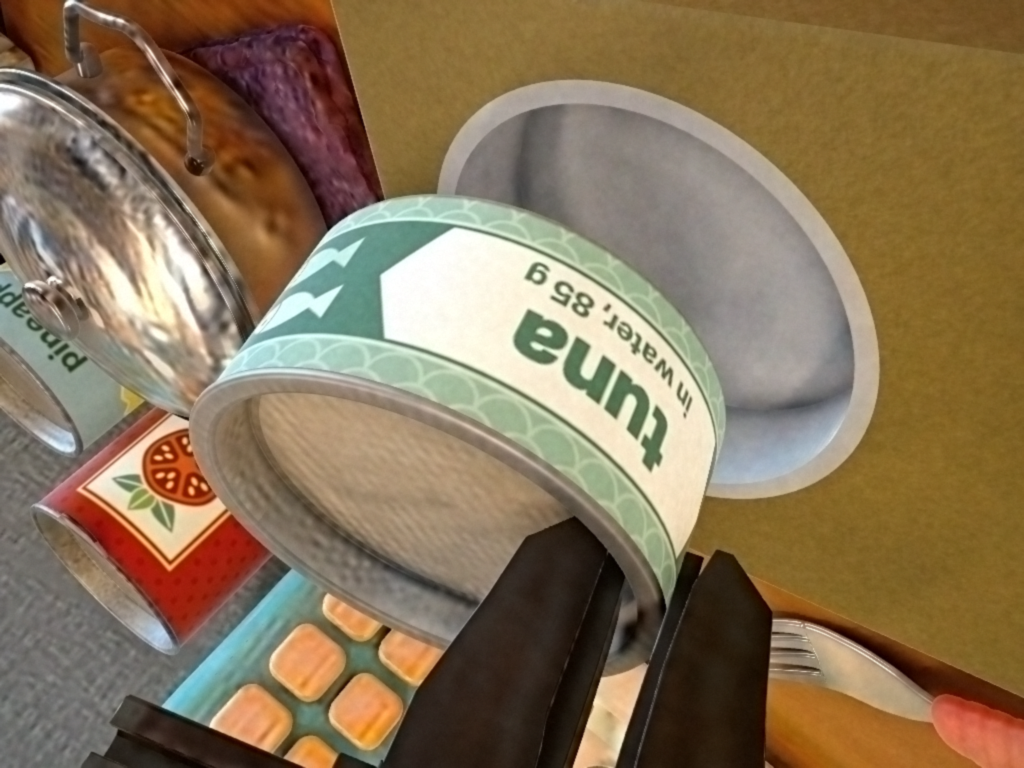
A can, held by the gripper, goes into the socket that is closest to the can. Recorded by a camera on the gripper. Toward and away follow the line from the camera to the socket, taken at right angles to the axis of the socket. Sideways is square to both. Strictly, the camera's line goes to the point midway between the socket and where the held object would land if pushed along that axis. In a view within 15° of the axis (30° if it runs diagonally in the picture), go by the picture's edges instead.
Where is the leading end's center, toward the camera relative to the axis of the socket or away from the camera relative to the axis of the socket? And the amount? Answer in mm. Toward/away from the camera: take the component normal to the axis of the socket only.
away, 5.2 mm

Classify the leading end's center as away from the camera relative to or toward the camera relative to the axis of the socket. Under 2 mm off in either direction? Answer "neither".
away

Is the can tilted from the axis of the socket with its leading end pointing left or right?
left

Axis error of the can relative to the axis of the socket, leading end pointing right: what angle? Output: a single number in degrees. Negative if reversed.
-13
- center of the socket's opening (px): (632, 314)
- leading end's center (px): (509, 366)
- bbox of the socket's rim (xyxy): [452, 103, 852, 483]
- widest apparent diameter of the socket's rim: 460 px
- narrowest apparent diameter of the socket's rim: 305 px
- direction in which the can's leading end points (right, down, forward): [0.38, -0.74, 0.56]
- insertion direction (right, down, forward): [0.58, -0.62, 0.53]
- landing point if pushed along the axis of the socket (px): (579, 293)
